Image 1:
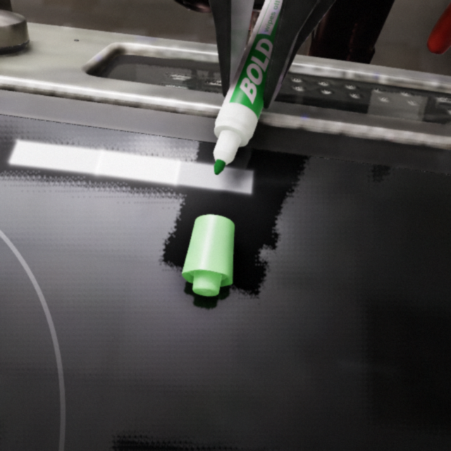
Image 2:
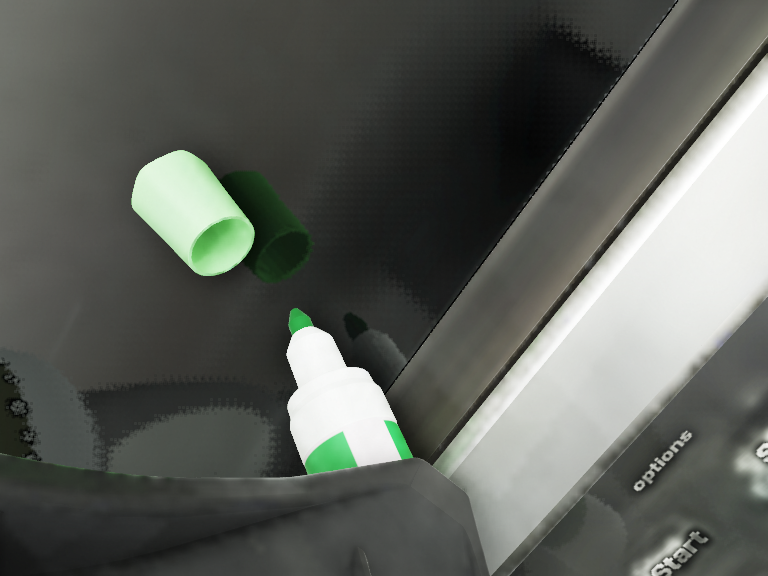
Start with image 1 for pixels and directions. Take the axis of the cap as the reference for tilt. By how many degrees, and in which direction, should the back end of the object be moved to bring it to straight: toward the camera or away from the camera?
9°, away from the camera
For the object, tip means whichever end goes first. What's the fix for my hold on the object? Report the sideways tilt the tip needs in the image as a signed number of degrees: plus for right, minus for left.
12°
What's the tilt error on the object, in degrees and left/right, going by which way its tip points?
12° left
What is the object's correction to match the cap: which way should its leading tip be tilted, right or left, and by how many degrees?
Right, 12 degrees
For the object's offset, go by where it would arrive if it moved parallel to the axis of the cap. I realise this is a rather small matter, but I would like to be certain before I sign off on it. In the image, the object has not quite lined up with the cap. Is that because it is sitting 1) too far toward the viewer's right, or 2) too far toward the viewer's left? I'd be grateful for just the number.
2
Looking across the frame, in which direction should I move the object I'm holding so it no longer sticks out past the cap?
To the right.
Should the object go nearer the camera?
Yes
